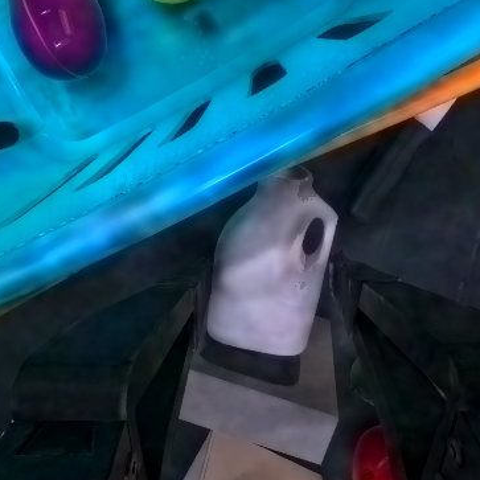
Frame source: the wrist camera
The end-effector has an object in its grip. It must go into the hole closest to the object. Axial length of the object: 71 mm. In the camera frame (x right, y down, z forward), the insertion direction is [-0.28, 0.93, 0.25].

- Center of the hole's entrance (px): (251, 352)
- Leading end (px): (258, 327)
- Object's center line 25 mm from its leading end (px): (267, 279)
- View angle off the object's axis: 47°
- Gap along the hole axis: 13 mm
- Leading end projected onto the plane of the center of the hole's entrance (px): (250, 352)
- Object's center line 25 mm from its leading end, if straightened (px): (274, 274)

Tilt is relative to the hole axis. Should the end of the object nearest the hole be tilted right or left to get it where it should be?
left

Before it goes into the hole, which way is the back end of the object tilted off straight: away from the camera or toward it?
The back end is tilted 13° toward the camera.
